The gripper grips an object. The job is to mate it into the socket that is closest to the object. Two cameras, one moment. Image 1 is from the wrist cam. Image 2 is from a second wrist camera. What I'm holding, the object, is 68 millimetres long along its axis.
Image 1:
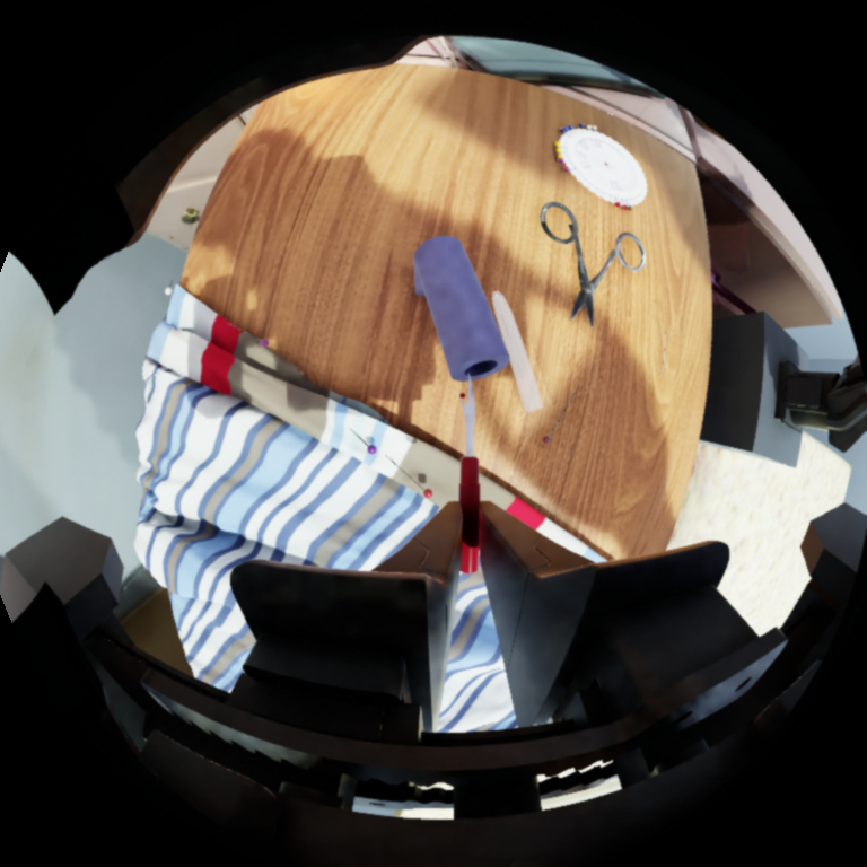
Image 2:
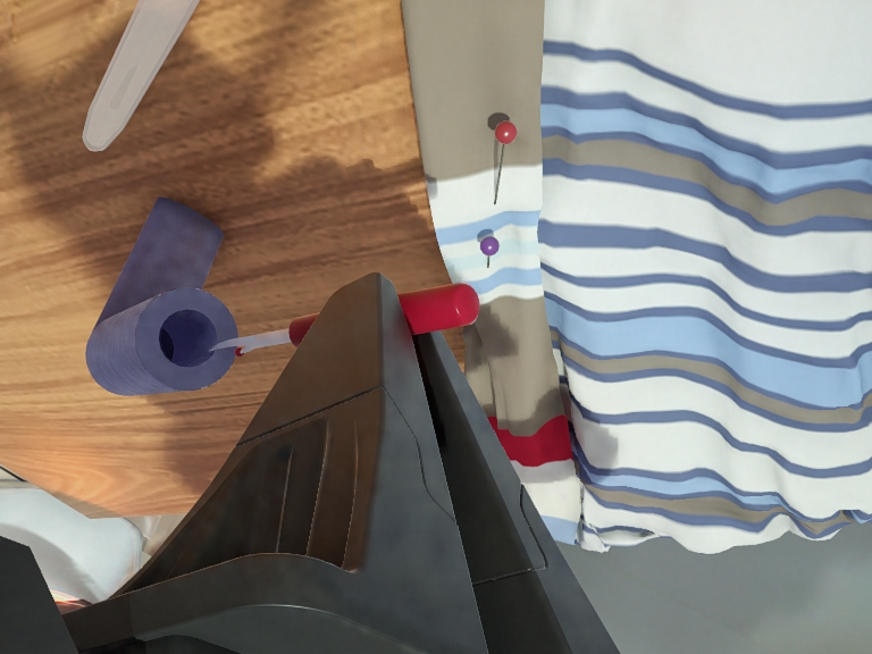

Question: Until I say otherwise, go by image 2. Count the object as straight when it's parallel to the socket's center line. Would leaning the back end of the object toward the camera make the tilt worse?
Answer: No

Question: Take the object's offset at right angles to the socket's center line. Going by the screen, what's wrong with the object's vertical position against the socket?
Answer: It's low

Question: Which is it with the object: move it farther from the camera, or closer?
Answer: Move it closer to the camera, 3.1 mm.

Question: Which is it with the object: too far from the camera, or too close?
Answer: Too far from the camera, 3.1 mm.
